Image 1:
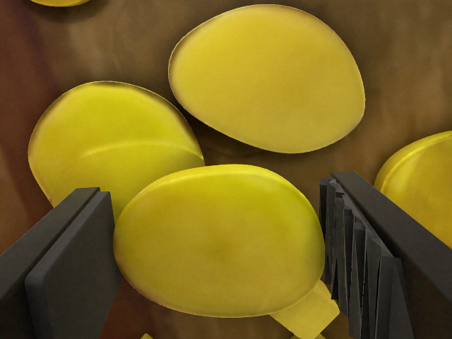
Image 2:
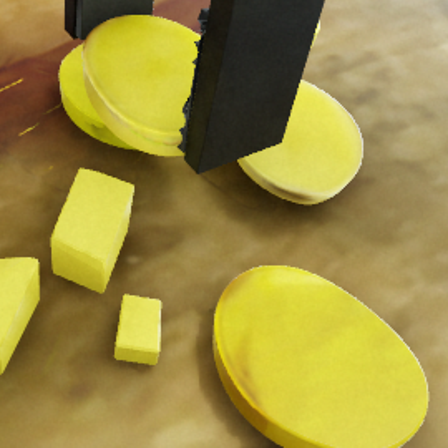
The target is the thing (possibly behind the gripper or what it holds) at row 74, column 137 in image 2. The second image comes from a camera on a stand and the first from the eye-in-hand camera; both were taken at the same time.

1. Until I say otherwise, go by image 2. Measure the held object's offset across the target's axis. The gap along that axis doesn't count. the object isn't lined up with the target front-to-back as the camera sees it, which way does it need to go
back, away from the camera
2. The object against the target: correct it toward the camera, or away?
away
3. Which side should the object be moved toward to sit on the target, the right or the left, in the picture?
left
